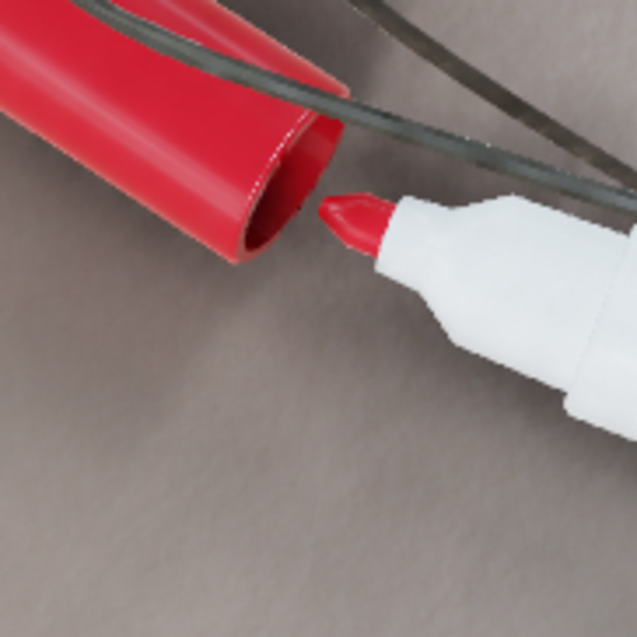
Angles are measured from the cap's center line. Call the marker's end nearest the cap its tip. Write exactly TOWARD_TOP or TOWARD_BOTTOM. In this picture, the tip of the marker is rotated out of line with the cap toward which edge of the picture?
TOWARD_BOTTOM

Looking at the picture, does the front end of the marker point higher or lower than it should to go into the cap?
lower

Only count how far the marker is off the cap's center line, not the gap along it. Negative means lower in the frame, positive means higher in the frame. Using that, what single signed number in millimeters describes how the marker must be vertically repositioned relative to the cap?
+1 mm

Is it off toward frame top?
No

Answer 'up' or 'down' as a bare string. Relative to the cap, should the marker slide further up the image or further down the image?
up
